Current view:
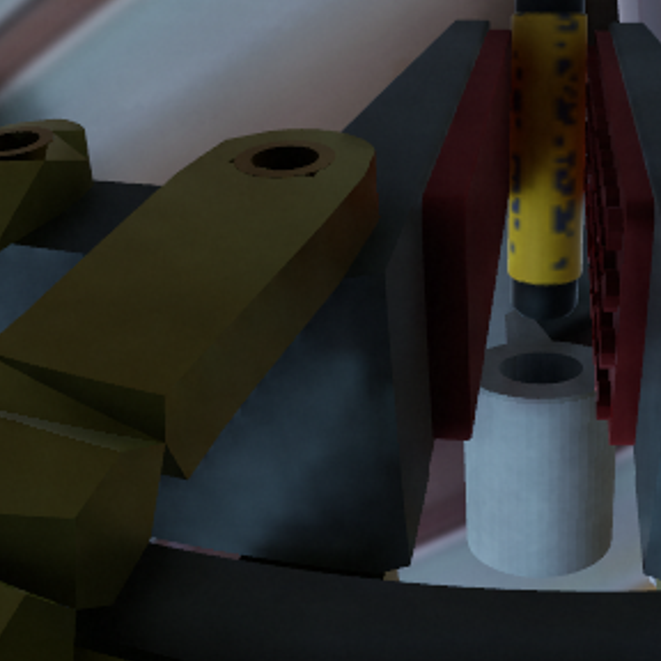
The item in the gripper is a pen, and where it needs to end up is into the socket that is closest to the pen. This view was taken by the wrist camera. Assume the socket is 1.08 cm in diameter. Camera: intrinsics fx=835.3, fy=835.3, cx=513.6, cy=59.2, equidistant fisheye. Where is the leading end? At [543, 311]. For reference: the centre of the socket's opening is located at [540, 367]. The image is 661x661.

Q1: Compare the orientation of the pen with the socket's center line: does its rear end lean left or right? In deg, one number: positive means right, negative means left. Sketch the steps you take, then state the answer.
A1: Leading end at [543, 311]
30 mm back along its center line: [548, 93]
If it were straight, that would be at [544, 93]
The difference has a component of 4.2 px right
At about 7.6 px/mm, that's 4.2 / 7.6 = 0.6 mm
Its rear end leans asin(0.6 / 30) = 1° that way, so its leading end points left
So: 1
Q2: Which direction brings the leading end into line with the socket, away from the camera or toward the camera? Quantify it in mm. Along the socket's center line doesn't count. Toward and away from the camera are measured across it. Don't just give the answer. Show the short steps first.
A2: Leading end at [543, 311], socket at [540, 367]
Gap along the axis ≈ 4.7 mm
Pushed straight in, it lands at [543, 343]
Its miss has a component of 24.5 px away from the camera
Scale that way ≈ 2.74 px/mm
Offset = 24.5 / 2.74 = 8.9 mm
So: Toward, 8.9 mm
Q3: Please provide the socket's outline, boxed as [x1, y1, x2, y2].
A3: [498, 352, 583, 384]
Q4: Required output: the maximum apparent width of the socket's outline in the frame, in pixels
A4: 85 px
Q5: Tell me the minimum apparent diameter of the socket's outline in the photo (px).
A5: 32 px
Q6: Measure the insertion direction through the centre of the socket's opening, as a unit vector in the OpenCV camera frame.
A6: [0.00, 1.00, 0.03]
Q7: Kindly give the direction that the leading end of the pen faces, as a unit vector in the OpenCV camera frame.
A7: [-0.01, 1.00, 0.04]
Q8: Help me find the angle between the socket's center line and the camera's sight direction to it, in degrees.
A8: 67°
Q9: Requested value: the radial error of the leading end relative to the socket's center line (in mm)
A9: 8.9 mm
